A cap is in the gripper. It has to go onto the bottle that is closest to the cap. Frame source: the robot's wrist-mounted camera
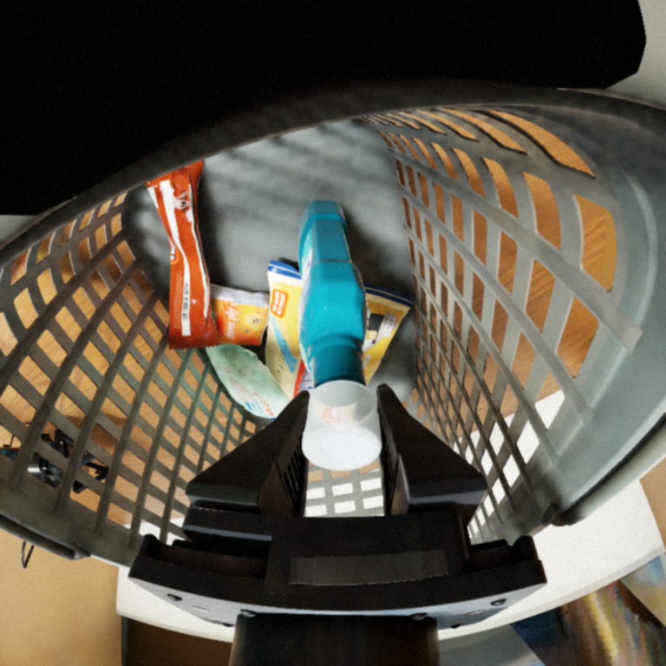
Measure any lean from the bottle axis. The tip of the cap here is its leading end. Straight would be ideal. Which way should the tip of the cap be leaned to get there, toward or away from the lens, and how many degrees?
Toward the lens, 7°

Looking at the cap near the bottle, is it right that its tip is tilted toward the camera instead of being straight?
No

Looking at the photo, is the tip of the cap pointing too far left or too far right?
It's pointing too far right.

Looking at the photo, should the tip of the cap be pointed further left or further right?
It should be pointed further left.
